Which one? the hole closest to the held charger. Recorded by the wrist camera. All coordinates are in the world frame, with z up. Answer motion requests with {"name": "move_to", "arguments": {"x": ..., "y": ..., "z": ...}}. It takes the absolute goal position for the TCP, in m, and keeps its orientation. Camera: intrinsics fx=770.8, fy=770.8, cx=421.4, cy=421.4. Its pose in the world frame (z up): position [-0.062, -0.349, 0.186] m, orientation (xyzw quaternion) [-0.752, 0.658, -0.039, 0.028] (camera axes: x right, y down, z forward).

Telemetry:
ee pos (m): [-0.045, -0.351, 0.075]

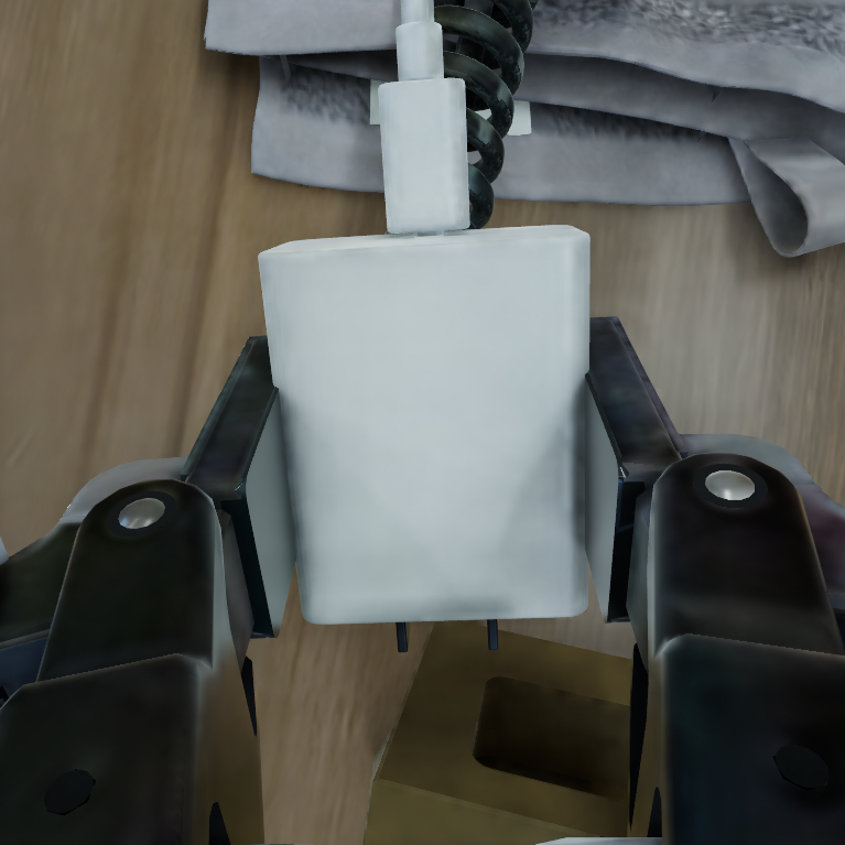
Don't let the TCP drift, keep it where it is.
{"name": "move_to", "arguments": {"x": -0.045, "y": -0.351, "z": 0.075}}
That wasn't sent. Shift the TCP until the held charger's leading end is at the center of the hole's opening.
{"name": "move_to", "arguments": {"x": -0.058, "y": -0.377, "z": 0.070}}
